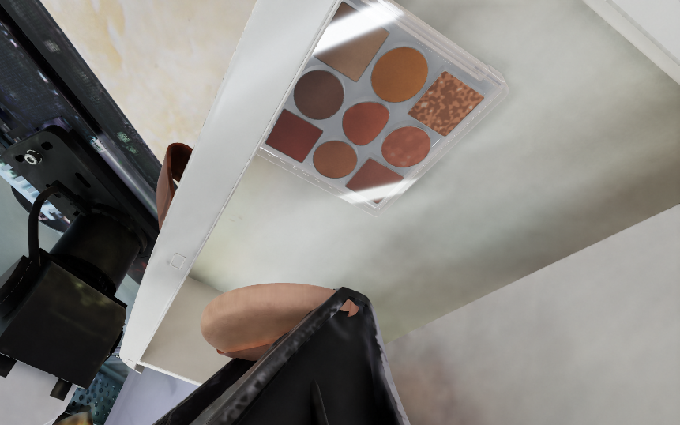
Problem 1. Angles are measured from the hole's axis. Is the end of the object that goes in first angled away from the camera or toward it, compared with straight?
toward
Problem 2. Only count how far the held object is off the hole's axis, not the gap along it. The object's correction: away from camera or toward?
Away from the camera.
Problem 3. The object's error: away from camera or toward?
Toward the camera.
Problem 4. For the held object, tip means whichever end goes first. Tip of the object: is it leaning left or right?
Left.
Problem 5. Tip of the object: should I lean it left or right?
Right.
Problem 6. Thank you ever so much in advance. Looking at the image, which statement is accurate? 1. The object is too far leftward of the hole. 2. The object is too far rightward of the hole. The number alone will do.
1
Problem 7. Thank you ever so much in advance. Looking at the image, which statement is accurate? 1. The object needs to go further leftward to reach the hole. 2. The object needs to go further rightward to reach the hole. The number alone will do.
2
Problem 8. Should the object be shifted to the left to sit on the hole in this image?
No
